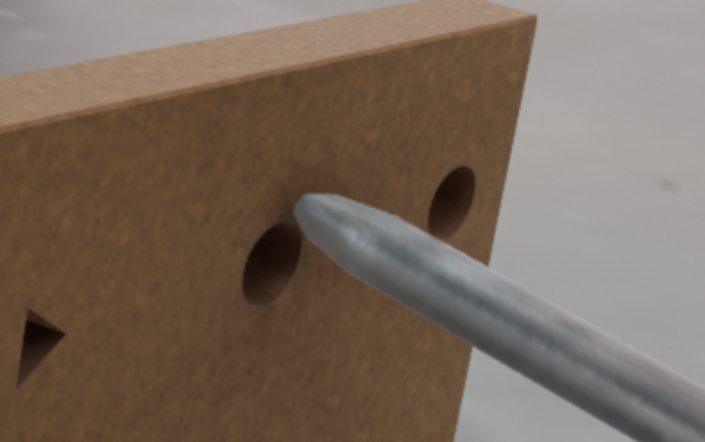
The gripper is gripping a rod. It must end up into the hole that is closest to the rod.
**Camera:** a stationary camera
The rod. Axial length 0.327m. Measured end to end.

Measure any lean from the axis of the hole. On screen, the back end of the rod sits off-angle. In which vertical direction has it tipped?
Down

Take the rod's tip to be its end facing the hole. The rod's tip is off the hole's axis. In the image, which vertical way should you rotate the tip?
Down

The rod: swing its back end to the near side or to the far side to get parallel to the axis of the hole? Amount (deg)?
0.7° to the far side

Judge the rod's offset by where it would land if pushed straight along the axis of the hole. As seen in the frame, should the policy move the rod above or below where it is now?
Below

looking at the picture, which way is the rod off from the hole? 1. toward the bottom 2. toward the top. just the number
2

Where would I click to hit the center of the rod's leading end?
[304, 205]

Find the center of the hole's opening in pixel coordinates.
[272, 264]

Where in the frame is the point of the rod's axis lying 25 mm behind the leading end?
[430, 276]

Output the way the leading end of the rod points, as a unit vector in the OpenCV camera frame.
[-0.79, -0.46, 0.42]

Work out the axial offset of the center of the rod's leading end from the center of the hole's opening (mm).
2.1

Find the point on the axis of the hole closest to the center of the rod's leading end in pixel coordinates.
[283, 268]

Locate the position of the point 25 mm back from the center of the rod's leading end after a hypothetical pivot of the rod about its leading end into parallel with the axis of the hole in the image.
[442, 250]

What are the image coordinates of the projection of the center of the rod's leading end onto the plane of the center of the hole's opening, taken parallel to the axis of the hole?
[292, 201]
